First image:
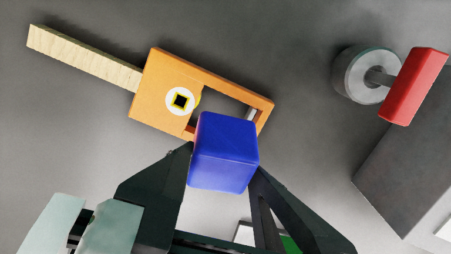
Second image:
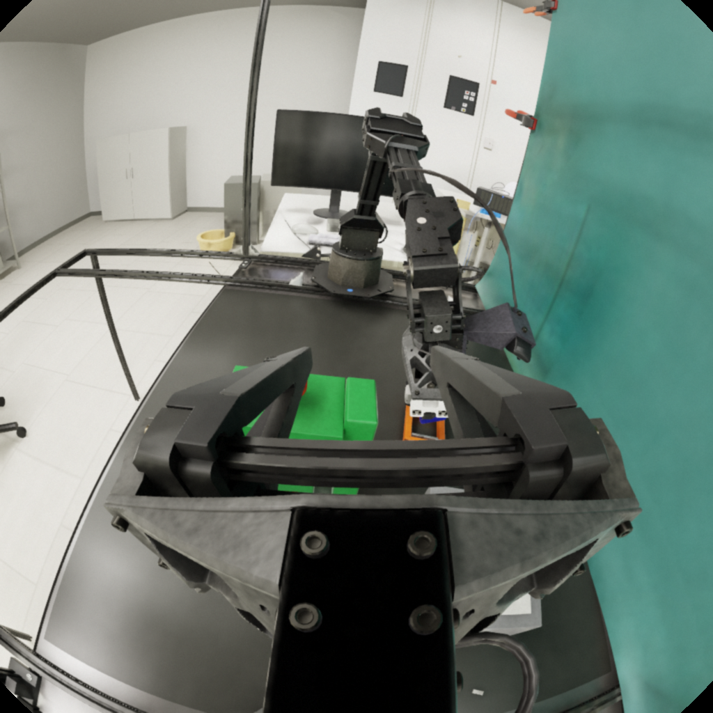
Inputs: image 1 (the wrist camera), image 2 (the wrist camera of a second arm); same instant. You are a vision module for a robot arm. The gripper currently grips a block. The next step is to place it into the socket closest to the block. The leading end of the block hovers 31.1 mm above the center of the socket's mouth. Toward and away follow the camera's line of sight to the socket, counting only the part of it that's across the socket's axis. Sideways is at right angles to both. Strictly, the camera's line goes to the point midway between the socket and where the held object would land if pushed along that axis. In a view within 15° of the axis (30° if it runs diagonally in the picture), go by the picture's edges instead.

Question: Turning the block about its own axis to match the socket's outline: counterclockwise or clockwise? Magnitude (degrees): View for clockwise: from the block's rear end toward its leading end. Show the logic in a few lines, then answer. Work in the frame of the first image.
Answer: Across its leading end, its midline runs from [197, 127] to [247, 137]
Matched to the socket, that would run from [198, 124] to [245, 140]
So it's rolled about 10° counterclockwise
Answer: clockwise, 10°
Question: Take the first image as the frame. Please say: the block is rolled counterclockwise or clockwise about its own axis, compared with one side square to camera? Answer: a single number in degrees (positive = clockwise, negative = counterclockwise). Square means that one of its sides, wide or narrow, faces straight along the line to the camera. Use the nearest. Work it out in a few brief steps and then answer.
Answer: Across its leading end, its midline runs from [197, 127] to [247, 137]
Square to the camera, that would run from [196, 132] to [248, 133]
So it's rolled about 13° clockwise
Answer: 13
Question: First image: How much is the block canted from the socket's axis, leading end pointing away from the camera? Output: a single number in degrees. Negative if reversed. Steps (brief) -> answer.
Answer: If it were straight, the block would be seen about 22° from end-on
It's seen about 44° from end-on
Its rear end leans 44 - 22 = 22° farther from the camera, so its leading end points closer to the camera
Answer: -22
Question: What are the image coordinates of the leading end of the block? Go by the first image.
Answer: [222, 132]
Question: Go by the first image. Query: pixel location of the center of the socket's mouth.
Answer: [222, 120]
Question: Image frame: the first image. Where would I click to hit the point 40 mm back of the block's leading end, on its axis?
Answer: [221, 176]
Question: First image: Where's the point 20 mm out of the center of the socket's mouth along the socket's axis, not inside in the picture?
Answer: [222, 128]
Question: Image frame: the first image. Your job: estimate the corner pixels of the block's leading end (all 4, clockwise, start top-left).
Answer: [202, 108], [255, 120], [239, 153], [192, 144]
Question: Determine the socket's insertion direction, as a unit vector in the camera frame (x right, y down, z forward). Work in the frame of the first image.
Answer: [-0.01, -0.34, 0.94]
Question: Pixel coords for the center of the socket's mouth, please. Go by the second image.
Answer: [425, 425]
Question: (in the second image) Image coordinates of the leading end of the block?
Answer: [431, 412]
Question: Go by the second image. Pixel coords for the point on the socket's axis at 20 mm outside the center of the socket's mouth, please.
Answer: [429, 417]
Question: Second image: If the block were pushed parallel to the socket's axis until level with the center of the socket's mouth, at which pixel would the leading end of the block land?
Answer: [426, 425]
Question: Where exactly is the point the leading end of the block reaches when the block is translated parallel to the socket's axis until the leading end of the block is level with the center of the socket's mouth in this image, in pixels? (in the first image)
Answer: [222, 119]
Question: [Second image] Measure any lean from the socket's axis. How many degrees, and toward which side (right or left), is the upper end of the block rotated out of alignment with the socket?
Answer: 17° to the left
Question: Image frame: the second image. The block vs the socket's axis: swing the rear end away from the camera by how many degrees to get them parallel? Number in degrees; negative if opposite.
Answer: 14
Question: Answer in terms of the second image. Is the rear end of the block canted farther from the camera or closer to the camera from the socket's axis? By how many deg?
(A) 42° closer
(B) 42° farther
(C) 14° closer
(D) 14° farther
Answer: C
